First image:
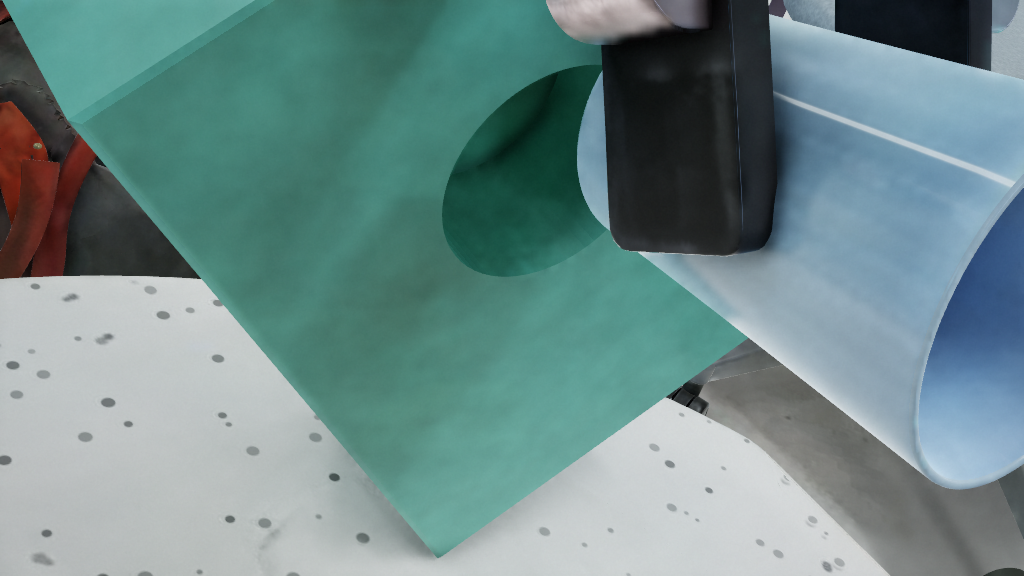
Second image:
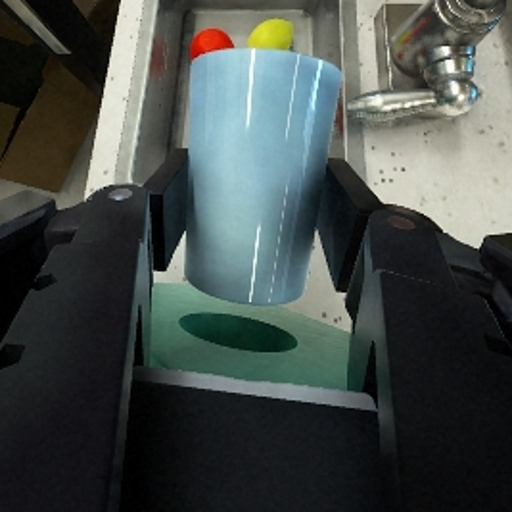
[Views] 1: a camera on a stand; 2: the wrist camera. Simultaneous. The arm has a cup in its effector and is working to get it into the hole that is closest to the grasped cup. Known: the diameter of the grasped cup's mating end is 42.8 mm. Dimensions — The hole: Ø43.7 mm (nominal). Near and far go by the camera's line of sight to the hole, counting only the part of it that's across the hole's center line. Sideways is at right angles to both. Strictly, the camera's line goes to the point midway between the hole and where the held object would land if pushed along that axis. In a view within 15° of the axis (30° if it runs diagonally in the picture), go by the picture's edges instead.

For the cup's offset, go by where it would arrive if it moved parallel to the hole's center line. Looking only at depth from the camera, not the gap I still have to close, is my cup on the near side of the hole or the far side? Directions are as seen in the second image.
It's on the near side.
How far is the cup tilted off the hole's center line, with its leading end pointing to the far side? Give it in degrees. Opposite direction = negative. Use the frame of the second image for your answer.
13
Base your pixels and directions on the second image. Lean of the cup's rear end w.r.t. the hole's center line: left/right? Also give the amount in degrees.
1° left
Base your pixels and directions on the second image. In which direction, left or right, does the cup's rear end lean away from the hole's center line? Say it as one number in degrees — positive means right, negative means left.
-1
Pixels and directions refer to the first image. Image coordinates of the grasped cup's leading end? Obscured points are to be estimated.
(672, 121)
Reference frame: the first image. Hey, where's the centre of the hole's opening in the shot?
(554, 176)
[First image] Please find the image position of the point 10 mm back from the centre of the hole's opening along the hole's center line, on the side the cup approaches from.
(585, 209)
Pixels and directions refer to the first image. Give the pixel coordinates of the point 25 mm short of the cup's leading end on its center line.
(792, 181)
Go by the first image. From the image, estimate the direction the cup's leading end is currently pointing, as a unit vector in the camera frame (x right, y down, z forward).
[-0.58, -0.42, 0.70]
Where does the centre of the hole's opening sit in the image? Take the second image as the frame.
(237, 329)
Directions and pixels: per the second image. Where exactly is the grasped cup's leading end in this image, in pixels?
(243, 279)
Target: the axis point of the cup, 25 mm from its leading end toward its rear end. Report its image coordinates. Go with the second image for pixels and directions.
(251, 200)
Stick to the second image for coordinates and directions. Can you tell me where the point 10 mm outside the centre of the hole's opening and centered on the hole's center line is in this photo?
(240, 299)
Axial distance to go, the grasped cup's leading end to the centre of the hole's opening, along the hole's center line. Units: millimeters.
19.8 mm
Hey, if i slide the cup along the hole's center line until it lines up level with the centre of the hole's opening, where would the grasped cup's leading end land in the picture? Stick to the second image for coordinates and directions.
(235, 350)
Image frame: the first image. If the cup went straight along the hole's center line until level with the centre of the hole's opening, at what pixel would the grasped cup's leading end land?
(600, 56)
